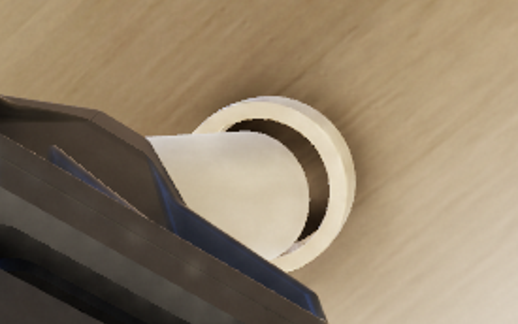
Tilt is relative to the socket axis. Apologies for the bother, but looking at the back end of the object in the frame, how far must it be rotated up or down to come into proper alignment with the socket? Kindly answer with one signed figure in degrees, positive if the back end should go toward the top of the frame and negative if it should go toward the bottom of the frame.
-4.2°

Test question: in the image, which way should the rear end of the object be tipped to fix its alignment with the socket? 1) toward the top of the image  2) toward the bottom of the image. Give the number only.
2

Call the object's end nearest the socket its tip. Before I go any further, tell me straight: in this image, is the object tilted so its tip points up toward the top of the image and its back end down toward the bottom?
No

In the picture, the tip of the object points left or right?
right
